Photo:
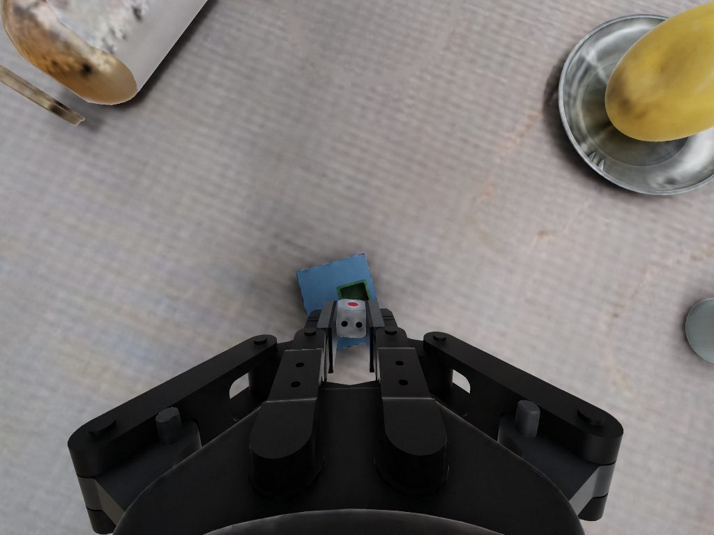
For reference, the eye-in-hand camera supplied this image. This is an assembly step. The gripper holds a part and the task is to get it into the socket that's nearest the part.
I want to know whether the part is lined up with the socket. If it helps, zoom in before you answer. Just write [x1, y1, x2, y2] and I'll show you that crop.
[310, 250, 410, 350]
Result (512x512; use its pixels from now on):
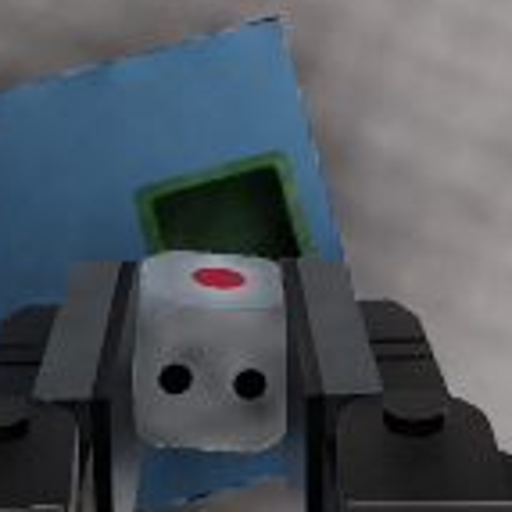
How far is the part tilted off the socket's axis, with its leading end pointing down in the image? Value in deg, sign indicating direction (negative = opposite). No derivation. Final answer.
-20
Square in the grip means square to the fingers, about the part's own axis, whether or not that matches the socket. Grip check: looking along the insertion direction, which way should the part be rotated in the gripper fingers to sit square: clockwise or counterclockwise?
Counterclockwise
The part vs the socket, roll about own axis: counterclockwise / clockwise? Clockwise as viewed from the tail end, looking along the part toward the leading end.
Clockwise
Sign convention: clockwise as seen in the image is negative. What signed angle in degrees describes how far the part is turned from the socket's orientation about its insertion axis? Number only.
-20
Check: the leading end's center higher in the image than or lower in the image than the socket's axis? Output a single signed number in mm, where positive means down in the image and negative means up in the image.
7.7
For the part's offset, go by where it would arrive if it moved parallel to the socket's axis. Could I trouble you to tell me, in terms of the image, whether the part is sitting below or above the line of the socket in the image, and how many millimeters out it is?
Below, 7.7 mm
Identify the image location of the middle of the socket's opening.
(229, 245)
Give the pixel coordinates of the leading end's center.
(210, 319)
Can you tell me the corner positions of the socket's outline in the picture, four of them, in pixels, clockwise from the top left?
(146, 198), (276, 162), (312, 293), (181, 329)
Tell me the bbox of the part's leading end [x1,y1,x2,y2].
[132, 245, 290, 390]
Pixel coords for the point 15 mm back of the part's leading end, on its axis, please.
(212, 380)
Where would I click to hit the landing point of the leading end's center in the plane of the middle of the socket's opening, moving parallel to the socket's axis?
(211, 306)
